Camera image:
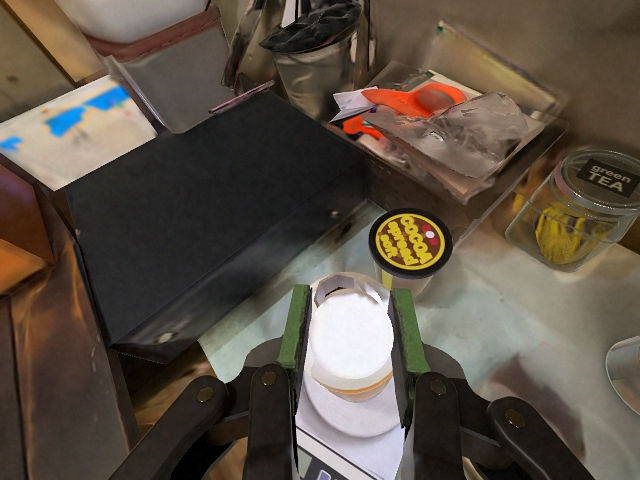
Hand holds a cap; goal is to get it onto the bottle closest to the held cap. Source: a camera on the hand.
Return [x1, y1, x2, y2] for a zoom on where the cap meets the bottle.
[230, 210, 450, 430]
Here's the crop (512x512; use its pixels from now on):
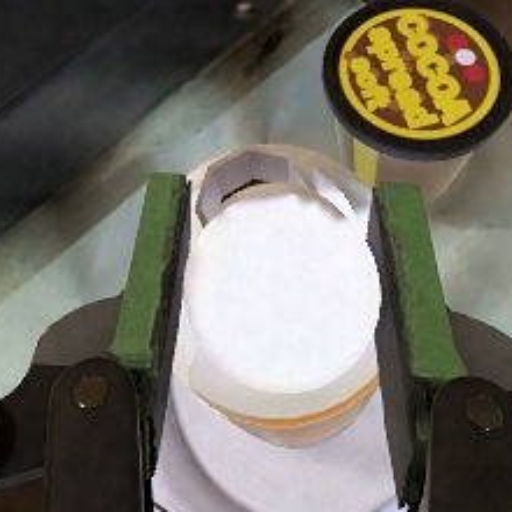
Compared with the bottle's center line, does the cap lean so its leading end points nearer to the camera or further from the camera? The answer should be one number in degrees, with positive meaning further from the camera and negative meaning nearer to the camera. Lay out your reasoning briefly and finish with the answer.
Leading end at (278, 267)
20 mm back along its center line: (280, 294)
If it were straight, that would be at (272, 234)
The difference has a component of 56.2 px nearer to the camera
At about 6.01 px/mm, that's 56.2 / 6.01 = 9.4 mm
Its top leans asin(9.4 / 20) = 28° that way, so its leading end points further from the camera
Answer: 28
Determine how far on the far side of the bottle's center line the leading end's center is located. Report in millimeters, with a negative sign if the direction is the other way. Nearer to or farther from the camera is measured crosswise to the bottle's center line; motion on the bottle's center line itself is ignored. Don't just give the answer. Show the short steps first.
Leading end at (278, 267), bottle at (255, 199)
Gap along the axis ≈ 8.3 mm
Pushed straight on, it lands at (280, 278)
Its miss has a component of 82.0 px nearer to the camera
Scale that way ≈ 4.58 px/mm
Offset = 82.0 / 4.58 = 17.9 mm
Answer: -17.9
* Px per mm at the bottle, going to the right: 4.5
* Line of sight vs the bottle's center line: 22°
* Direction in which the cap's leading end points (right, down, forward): [0.09, 0.08, 0.99]
